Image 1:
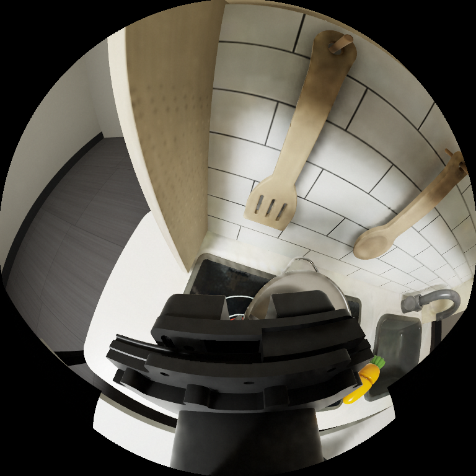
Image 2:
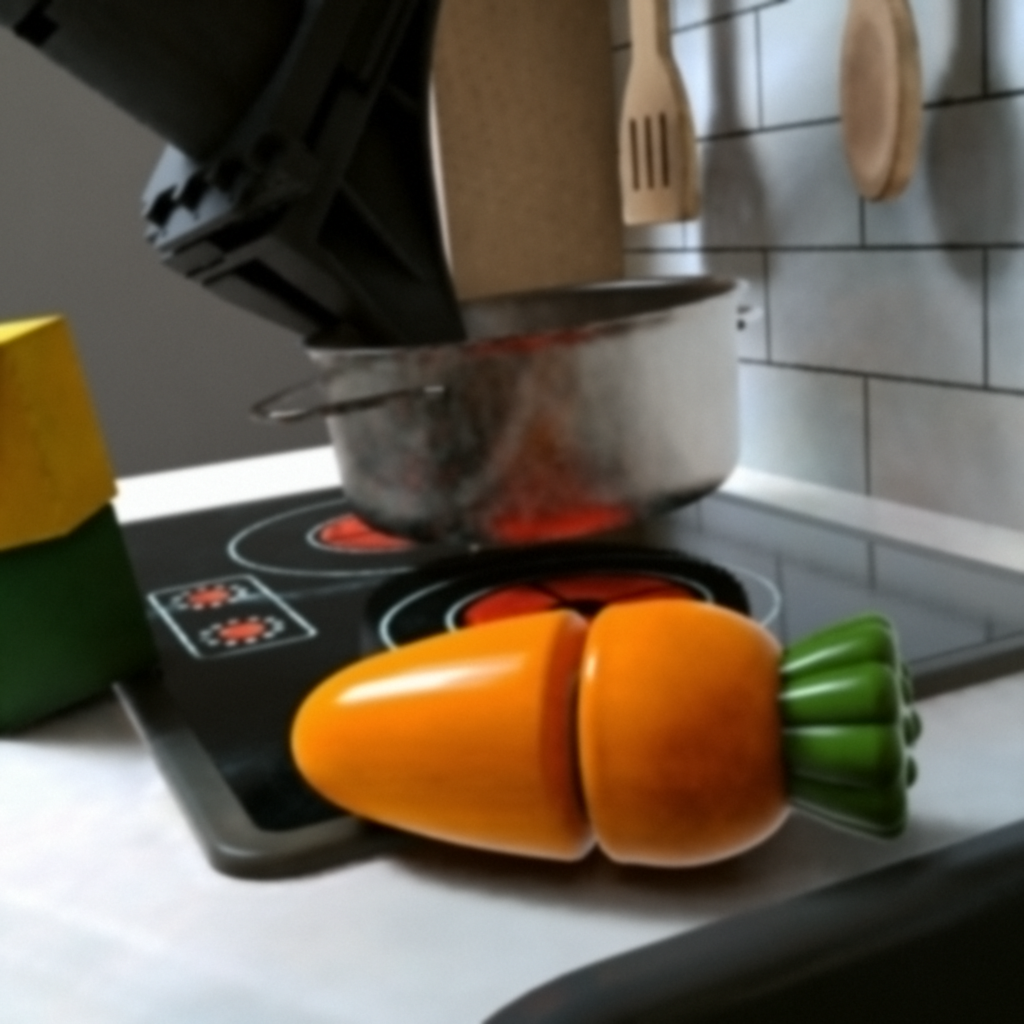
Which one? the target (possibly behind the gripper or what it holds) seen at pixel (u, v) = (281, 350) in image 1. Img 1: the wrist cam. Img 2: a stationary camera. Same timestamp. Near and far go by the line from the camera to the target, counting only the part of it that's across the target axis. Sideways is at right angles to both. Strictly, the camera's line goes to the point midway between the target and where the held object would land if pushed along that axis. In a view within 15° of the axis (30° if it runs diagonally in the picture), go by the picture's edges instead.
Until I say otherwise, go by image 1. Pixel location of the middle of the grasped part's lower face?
(284, 328)
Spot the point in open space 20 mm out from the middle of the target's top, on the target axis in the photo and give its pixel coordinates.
(288, 352)
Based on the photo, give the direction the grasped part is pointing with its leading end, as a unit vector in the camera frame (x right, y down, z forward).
[-0.13, 0.44, 0.89]
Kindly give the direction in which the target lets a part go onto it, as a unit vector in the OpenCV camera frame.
[-0.14, 0.48, 0.87]
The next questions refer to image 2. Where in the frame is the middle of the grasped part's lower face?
(545, 496)
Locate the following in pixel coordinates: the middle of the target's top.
(465, 563)
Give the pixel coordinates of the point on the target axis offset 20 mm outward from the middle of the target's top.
(458, 490)
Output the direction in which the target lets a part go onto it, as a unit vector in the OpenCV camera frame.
[0.09, 0.97, 0.22]
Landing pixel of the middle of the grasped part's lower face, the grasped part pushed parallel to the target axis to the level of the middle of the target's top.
(549, 538)
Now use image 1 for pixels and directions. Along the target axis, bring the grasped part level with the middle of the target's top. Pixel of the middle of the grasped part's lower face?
(281, 328)
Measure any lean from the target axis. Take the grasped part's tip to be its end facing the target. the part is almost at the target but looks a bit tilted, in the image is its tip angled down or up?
its tip is angled up.
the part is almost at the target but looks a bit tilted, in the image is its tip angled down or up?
its tip is angled up.
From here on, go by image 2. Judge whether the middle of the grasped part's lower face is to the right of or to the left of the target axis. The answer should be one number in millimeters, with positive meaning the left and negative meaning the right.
-23.4
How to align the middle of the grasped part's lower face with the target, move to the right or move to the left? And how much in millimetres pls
Left, 23.4 mm
